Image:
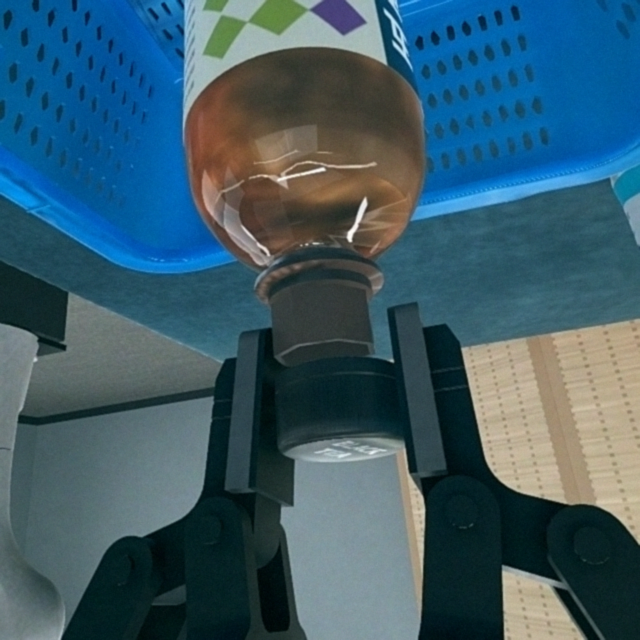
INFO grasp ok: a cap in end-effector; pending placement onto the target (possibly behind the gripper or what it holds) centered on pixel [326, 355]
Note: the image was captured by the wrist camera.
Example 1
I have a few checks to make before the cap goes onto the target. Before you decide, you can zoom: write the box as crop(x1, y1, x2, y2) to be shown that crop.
crop(200, 250, 450, 500)
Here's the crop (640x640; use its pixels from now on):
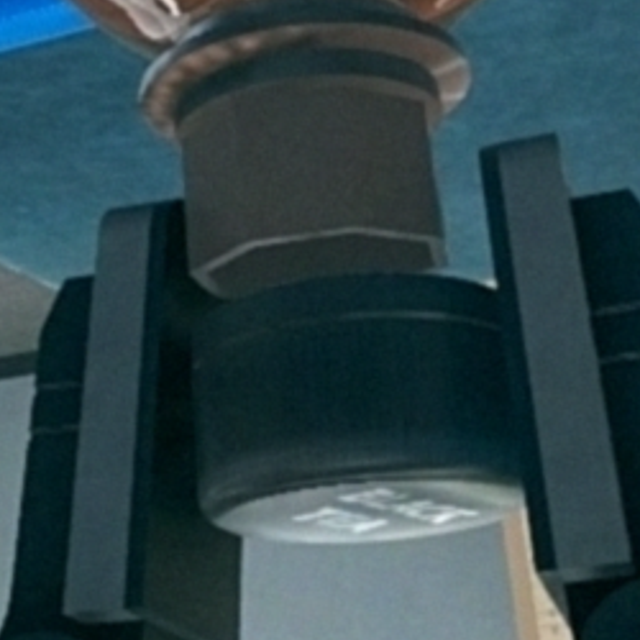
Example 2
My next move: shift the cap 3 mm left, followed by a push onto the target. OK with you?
Not yet. Swing the cap's back end 6.2° away from the camera, pivoting on its leading end. Then make that move, and push it straight on.
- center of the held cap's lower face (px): (357, 332)
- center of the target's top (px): (323, 269)
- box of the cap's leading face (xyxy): [192, 270, 522, 381]
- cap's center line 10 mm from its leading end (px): (365, 440)
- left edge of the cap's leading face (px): (193, 343)
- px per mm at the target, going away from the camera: 2.9
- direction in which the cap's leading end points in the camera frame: [-0.05, -0.90, 0.44]
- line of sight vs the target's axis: 74.3°
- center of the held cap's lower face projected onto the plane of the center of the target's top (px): (350, 266)
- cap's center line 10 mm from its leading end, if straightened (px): (369, 443)
